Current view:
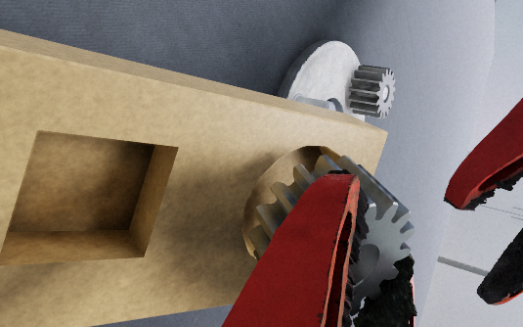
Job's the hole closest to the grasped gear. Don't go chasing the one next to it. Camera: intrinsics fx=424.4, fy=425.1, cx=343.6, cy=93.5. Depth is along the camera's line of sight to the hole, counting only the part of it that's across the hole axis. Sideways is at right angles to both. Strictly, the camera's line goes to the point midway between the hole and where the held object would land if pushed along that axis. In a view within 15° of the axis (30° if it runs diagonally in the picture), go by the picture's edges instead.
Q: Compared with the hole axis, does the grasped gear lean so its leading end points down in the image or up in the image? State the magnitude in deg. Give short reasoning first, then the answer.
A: Leading end at [312, 211]
20 mm back along its center line: [346, 255]
If it were straight, that would be at [353, 243]
The difference has a component of 13.5 px down in the image
At about 3.69 px/mm, that's 13.5 / 3.69 = 3.7 mm
Its tail end leans asin(3.7 / 20) = 11° that way, so its leading end points up in the image
So: 11 deg up
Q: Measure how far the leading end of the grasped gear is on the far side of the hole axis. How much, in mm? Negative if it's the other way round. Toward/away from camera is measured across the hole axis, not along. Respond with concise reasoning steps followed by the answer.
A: Leading end at [312, 211], hole at [301, 206]
Gap along the axis ≈ 9.3 mm
Pushed straight in, it lands at [295, 198]
Its miss has a component of 8.8 px toward the camera
Scale that way ≈ 2.12 px/mm
Offset = 8.8 / 2.12 = 4.2 mm
So: -4.2
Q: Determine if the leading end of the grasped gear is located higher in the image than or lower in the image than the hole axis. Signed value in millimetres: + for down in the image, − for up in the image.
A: -0.8
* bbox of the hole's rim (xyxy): [242, 145, 349, 266]
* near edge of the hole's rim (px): [261, 175]
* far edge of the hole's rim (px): [333, 231]
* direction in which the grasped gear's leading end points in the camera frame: [-0.54, -0.42, 0.73]
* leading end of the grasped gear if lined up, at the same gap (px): [317, 219]
